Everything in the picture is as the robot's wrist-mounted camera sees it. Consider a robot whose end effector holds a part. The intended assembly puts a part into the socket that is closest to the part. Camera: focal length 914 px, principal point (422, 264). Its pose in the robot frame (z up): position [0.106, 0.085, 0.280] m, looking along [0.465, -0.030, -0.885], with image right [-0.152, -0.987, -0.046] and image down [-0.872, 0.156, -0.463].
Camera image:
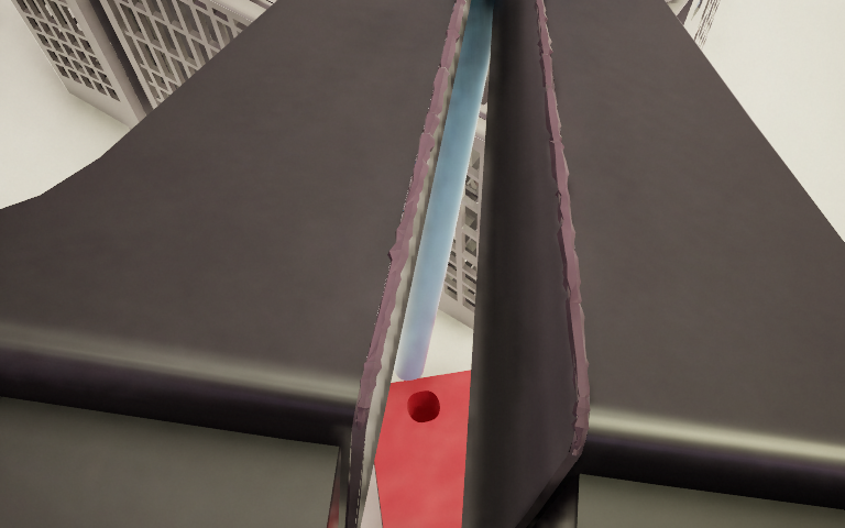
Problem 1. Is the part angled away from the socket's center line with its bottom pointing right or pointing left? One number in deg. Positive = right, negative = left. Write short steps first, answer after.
Bottom at (408, 368)
50 mm back along its center line: (423, 291)
If it were straight, that would be at (394, 280)
The difference has a component of 27.1 px right
At about 4.87 px/mm, that's 27.1 / 4.87 = 5.6 mm
Its top leans asin(5.6 / 50) = 6° that way, so its bottom points left
Final answer: -6

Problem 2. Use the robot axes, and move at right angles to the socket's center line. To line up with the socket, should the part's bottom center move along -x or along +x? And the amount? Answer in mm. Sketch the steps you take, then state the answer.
Move right ≈ 2.3 mm, along [-0.01, -1.00, 0.00]
Move to the far side ≈ -7.4 mm, along [1.00, -0.01, 0.00]
x: 2.3 × -0.01 + -7.4 × 1.0 = -7.4 mm
Final answer: -x, 7.4 mm

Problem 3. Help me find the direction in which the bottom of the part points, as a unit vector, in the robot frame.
[0.07, 0.11, -0.99]

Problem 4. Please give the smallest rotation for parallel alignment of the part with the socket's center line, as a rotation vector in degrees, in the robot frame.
[-6, 4, 0]

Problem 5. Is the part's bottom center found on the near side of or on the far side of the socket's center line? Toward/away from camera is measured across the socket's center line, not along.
Far side

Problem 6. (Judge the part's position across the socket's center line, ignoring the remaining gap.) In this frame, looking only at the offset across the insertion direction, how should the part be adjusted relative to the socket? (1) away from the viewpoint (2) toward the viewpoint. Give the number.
2

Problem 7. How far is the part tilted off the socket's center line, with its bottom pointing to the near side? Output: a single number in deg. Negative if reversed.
-4

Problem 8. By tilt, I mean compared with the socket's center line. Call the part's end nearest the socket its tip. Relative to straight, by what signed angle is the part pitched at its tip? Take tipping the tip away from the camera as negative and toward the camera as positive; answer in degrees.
-4°
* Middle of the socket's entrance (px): (423, 406)
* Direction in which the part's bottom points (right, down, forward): [-0.07, 0.42, 0.91]

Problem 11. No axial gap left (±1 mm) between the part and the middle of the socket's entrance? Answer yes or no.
No
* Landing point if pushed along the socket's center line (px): (410, 381)
